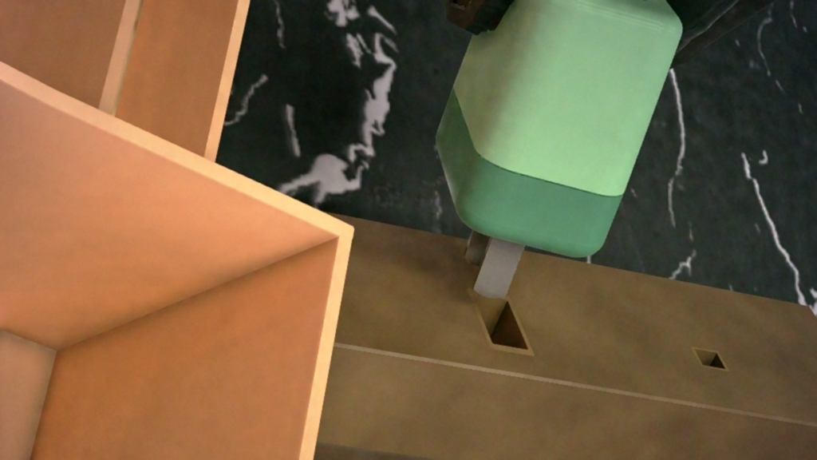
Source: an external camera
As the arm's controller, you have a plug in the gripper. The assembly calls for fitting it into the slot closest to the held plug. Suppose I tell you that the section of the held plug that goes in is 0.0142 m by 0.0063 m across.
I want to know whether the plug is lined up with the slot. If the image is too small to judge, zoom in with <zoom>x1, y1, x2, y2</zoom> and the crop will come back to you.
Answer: <zoom>350, 0, 780, 430</zoom>
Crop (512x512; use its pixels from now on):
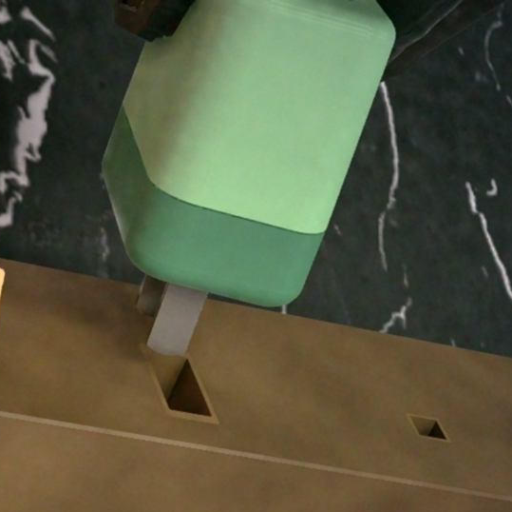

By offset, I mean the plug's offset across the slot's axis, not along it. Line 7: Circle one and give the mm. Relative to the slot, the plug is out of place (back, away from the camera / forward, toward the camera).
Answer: Back, away from the camera, 4.0 mm
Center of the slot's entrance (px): [178, 383]
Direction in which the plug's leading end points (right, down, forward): [-0.31, 0.88, 0.37]

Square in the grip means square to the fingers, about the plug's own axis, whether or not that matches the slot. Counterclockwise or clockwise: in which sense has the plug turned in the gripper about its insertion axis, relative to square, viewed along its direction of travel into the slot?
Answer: Clockwise

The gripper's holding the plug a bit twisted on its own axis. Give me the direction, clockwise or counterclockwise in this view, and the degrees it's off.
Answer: Clockwise, 9.2°
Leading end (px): [157, 334]
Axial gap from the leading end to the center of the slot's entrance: 4.0 mm

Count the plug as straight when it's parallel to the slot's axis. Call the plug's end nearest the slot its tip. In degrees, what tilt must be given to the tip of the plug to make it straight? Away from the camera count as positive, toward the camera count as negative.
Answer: +6.1°
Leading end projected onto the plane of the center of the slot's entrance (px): [147, 354]

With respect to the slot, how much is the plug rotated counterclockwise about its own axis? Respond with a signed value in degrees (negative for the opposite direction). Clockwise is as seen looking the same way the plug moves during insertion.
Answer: -8.8

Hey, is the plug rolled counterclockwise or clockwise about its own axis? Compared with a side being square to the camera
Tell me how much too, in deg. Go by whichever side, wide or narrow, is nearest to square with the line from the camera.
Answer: Counterclockwise, 16.6°

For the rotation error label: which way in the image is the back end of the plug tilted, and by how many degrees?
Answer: Left, 3.7°

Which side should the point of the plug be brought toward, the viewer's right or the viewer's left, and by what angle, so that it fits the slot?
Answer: The viewer's left, 3.7°
